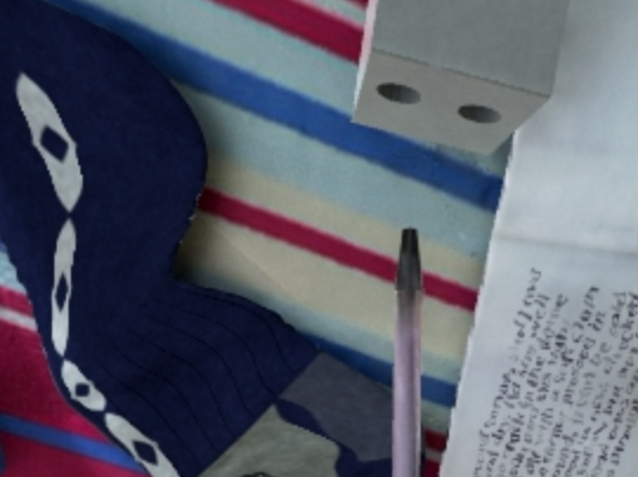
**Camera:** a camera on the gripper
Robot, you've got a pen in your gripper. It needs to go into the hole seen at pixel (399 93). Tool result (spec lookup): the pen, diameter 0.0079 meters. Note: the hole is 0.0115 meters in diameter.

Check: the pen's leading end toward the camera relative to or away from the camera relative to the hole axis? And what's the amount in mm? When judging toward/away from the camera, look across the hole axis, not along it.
Away, 6 mm
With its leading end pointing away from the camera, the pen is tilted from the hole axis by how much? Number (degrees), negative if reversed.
-2.3
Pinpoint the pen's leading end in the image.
x=409, y=225
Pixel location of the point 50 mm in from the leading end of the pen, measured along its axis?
x=406, y=411
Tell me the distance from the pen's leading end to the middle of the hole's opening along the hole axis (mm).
29 mm
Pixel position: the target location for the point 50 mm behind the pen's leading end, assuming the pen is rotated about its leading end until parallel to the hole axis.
x=380, y=410
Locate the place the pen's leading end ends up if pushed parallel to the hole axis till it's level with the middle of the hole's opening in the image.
x=428, y=109
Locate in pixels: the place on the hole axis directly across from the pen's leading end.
x=380, y=215
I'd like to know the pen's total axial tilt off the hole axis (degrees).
8.9°
